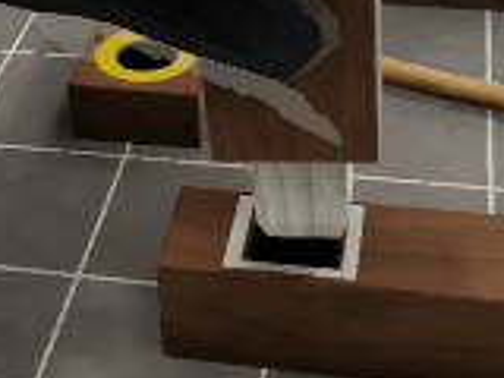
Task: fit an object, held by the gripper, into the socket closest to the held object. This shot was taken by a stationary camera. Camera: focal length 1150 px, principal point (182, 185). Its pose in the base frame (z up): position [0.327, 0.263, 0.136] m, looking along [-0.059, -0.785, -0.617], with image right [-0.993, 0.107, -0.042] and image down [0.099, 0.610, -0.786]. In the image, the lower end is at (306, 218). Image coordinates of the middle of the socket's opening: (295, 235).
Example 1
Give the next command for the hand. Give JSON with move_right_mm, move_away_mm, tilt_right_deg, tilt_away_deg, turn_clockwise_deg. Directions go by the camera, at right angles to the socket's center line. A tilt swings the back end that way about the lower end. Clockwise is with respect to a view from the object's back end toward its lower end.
{"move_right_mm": -1.5, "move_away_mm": 3.5, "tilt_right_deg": 4, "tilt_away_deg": 0, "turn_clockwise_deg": 2}
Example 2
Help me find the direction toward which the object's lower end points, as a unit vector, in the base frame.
[-0.08, 0.02, -1.00]
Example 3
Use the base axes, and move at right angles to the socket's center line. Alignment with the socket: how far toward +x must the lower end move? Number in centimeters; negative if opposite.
0.08
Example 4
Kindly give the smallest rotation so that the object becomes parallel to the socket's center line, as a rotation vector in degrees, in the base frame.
[-1, -4, 0]
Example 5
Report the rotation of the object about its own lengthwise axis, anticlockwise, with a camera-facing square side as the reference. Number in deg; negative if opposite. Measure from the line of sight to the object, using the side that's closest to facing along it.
-7
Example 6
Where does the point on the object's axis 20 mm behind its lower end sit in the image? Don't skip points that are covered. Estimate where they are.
(298, 94)
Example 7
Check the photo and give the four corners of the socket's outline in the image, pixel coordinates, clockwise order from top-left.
(254, 205), (346, 214), (339, 267), (241, 257)
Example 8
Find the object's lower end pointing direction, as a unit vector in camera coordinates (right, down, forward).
[0.12, 0.79, 0.61]
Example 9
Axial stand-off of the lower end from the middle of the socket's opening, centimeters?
0.60 cm
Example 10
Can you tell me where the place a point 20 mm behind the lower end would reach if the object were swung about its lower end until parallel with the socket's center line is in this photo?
(310, 94)
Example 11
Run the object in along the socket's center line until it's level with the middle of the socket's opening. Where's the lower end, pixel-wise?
(305, 252)
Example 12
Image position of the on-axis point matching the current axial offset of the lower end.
(296, 201)
